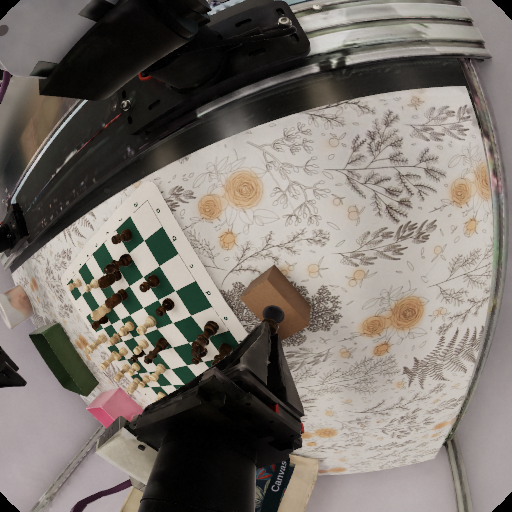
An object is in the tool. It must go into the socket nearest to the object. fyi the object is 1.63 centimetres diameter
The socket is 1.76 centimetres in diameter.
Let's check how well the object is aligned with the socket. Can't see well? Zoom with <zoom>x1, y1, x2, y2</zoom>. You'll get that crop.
<zoom>230, 260, 330, 360</zoom>
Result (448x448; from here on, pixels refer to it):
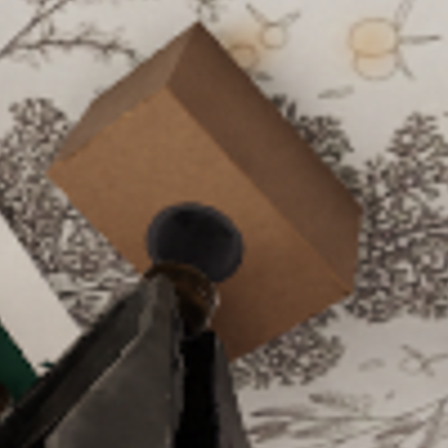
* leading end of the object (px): [178, 291]
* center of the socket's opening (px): [194, 245]
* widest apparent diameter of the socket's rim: 83 px
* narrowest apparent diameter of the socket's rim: 67 px
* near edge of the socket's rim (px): [205, 212]
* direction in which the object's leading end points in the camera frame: [0.33, -0.45, 0.83]
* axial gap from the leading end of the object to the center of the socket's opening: 16.6 mm
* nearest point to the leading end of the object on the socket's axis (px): [178, 290]
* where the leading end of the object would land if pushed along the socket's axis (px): [194, 246]

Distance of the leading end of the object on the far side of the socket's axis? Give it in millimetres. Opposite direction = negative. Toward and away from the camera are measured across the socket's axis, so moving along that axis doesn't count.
0.2
